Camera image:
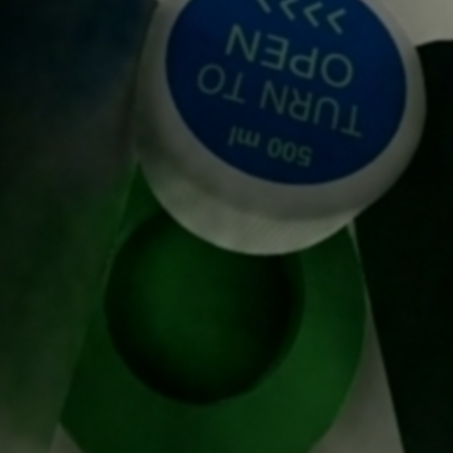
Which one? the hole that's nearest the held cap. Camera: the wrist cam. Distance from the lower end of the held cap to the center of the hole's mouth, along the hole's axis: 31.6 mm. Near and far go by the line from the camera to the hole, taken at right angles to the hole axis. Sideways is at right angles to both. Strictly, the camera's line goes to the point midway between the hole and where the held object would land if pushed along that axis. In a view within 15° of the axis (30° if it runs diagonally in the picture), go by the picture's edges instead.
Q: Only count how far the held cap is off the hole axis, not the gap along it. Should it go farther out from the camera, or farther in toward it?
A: Farther in toward the camera, 12 mm.

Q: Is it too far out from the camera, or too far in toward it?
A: Too far out from the camera, 12 mm.

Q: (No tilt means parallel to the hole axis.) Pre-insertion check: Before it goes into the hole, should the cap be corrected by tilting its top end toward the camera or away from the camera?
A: Its top end should be tilted 3° away from the camera.

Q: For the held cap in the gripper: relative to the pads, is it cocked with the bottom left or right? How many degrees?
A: 0 degrees

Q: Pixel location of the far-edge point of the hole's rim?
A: (252, 198)

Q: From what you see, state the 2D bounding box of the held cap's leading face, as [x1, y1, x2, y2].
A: [134, 24, 375, 254]

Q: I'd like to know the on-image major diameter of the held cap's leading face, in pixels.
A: 246

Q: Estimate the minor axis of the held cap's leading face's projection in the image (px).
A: 224

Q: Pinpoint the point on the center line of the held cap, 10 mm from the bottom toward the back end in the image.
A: (275, 92)

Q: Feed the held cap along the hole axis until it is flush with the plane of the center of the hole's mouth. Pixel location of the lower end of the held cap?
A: (222, 204)
